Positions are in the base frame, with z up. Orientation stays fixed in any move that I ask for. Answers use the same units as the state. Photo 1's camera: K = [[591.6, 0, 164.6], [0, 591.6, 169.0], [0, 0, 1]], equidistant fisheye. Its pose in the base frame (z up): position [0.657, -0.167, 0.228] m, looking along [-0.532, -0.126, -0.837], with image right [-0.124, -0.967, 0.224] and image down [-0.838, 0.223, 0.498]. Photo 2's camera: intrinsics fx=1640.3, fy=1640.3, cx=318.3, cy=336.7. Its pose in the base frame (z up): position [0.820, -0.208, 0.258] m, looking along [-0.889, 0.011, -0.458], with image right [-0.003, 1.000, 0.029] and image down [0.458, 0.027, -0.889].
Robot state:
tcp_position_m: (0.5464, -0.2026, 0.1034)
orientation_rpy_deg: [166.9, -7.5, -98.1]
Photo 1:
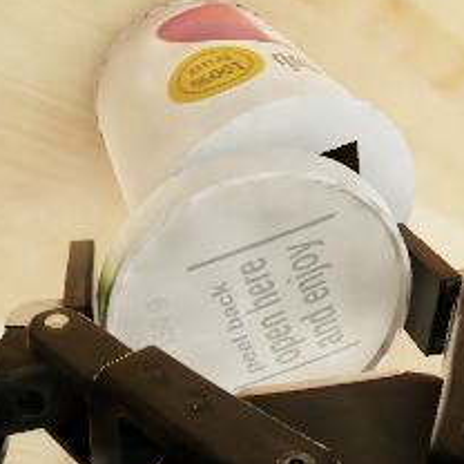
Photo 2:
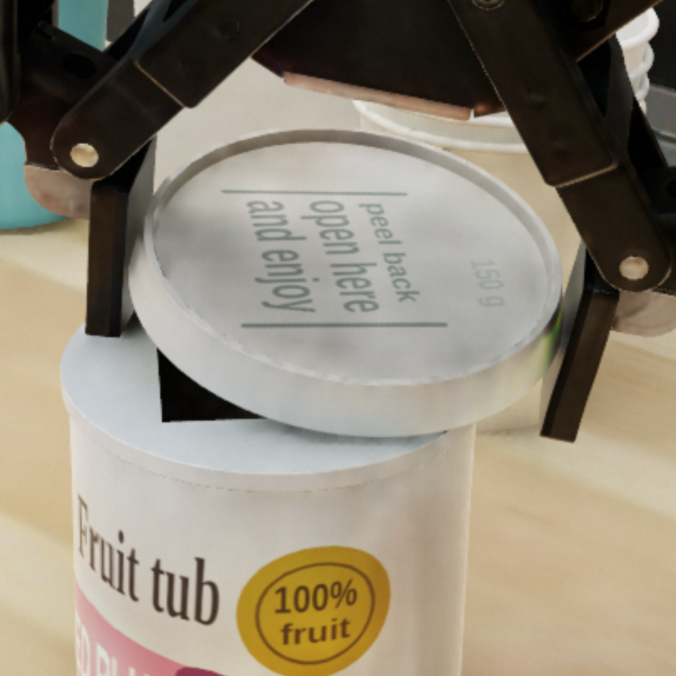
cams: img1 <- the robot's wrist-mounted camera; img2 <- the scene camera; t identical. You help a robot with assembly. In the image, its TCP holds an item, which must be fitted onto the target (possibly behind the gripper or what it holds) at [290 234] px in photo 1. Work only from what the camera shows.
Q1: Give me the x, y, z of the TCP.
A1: (0.5464, -0.2026, 0.1034)
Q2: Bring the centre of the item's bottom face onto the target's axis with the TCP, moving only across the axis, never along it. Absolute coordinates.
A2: (0.5565, -0.2154, 0.1034)
